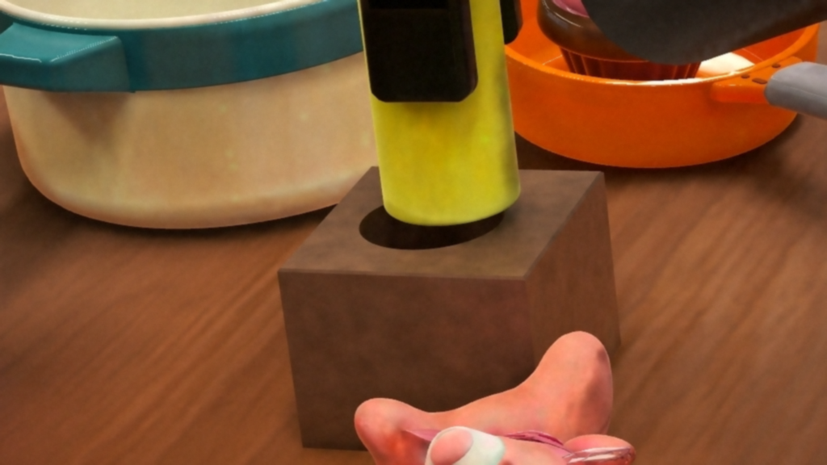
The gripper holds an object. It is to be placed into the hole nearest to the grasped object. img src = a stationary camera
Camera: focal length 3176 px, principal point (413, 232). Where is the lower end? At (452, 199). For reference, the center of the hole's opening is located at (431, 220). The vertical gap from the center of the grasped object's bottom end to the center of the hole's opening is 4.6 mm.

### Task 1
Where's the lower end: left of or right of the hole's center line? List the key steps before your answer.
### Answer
Lower end at (452, 199), hole at (431, 220)
Gap along the axis ≈ 4.6 mm
Pushed straight in, it lands at (454, 218)
Its miss has a component of 23.2 px right
Scale that way ≈ 4.59 px/mm
Offset = 23.2 / 4.59 = 5.1 mm
Answer: Right
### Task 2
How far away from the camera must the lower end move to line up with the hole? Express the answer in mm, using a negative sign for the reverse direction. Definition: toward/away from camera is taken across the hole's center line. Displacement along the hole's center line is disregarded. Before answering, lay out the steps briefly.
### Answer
Lower end at (452, 199), hole at (431, 220)
Gap along the axis ≈ 4.6 mm
Pushed straight in, it lands at (454, 218)
Its miss has a component of 1.5 px toward the camera
Scale that way ≈ 1.74 px/mm
Offset = 1.5 / 1.74 = 0.9 mm
Answer: 0.9
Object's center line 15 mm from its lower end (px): (444, 135)
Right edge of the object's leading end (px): (520, 191)
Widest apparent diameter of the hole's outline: 146 px
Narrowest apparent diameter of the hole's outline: 55 px
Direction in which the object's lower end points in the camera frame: [0.12, 0.92, 0.39]
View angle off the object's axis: 68°
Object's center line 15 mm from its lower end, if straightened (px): (444, 135)
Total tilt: 0°
